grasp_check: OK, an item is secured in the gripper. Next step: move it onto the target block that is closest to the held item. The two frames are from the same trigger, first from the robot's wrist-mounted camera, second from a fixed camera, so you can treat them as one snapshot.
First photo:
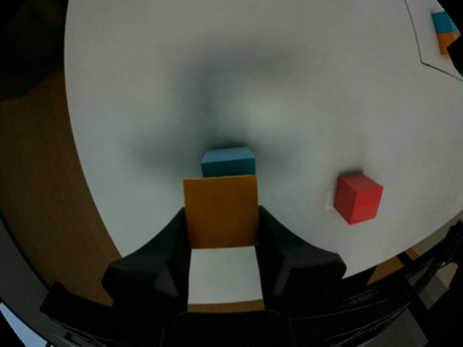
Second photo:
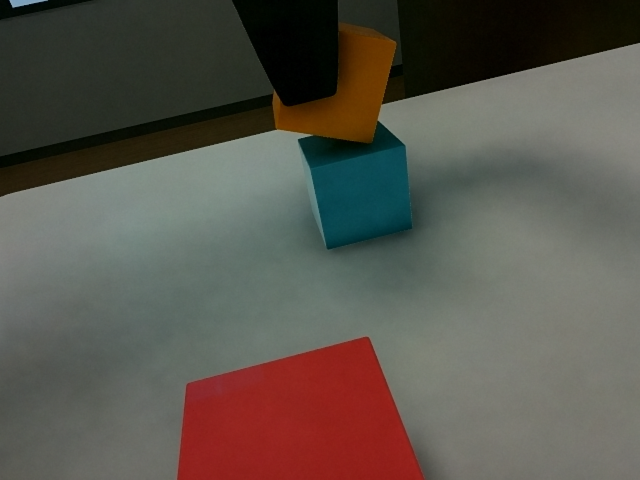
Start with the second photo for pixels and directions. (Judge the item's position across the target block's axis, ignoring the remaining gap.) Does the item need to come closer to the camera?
Yes.

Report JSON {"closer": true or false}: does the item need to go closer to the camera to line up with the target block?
{"closer": true}

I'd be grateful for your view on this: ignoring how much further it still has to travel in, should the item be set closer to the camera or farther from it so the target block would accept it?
closer

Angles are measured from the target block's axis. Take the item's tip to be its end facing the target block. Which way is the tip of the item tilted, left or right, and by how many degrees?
Left, 21.1 degrees

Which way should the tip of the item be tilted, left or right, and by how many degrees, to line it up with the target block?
Right, 21.1 degrees

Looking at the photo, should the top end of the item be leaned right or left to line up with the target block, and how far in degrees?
Left, 21.1°

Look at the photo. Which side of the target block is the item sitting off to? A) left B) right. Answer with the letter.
A

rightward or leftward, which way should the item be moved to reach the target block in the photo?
rightward

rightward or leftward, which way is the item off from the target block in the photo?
leftward
